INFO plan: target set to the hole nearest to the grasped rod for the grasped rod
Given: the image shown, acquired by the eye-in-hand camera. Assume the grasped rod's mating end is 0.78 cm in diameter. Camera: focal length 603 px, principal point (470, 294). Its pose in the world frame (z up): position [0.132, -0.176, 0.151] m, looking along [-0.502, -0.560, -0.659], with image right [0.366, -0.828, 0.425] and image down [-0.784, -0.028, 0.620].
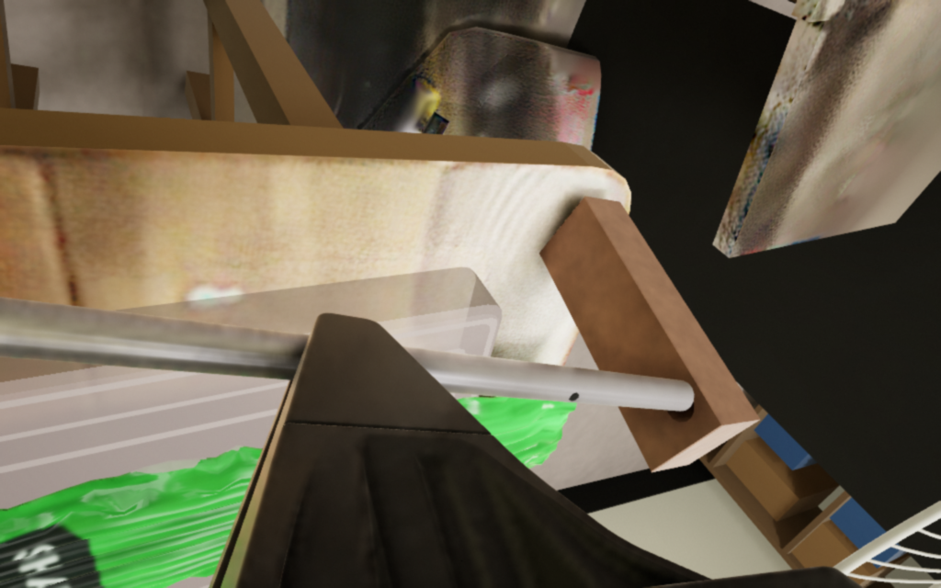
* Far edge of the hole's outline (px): (665, 406)
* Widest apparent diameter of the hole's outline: 35 px
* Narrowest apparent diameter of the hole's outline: 27 px
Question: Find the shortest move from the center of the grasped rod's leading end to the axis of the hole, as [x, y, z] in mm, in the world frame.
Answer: [-7.1, 0.0, -2.7]
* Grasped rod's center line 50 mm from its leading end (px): (532, 380)
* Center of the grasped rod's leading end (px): (683, 396)
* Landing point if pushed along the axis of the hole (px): (700, 394)
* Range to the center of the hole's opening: 17.6 cm
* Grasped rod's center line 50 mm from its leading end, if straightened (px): (533, 412)
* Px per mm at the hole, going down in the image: 3.8
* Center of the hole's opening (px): (679, 405)
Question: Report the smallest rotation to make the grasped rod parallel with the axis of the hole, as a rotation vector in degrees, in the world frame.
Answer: [5, 0, 5]
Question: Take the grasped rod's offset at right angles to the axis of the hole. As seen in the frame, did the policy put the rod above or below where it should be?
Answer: Above
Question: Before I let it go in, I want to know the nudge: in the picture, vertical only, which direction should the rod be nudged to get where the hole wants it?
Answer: Down
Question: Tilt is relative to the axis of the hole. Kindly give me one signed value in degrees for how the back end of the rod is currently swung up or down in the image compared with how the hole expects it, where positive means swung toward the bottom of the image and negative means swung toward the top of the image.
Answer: -7°
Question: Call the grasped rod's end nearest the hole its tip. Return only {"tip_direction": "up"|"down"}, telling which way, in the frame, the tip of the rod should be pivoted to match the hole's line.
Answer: {"tip_direction": "up"}
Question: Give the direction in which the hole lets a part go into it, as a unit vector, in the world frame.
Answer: [0.00, -1.00, 0.00]
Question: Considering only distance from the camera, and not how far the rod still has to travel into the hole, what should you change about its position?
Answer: Move it farther from the camera
